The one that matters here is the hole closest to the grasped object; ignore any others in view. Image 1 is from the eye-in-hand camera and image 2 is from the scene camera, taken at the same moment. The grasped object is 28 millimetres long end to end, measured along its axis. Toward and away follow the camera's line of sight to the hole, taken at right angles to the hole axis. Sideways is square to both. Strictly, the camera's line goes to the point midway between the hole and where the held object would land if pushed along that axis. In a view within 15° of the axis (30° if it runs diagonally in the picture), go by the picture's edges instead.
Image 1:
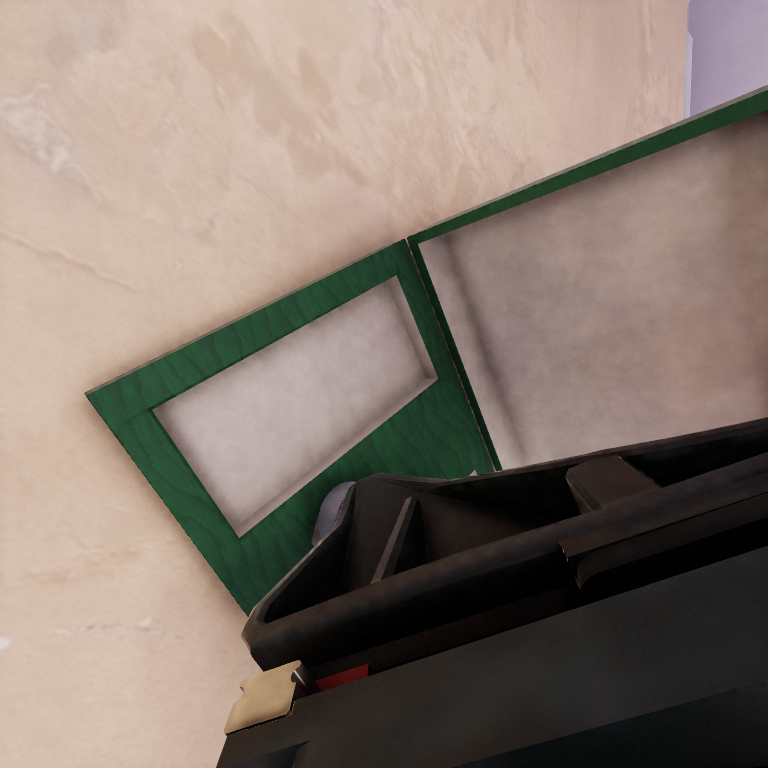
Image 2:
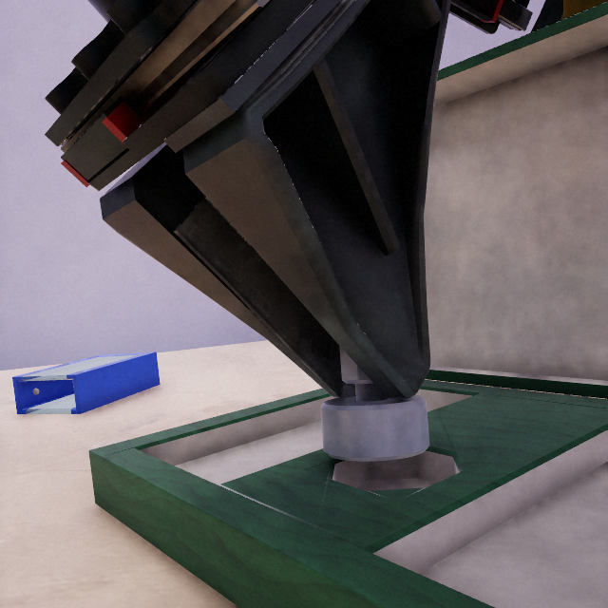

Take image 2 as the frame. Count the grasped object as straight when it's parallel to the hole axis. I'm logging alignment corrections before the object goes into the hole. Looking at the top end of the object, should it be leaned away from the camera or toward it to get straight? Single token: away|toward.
toward

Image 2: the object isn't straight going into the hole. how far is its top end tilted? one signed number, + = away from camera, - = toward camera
+7°

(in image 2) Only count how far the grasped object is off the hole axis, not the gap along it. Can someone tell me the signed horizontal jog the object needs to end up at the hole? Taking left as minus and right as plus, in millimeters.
+3.8 mm

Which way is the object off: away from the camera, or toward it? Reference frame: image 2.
away
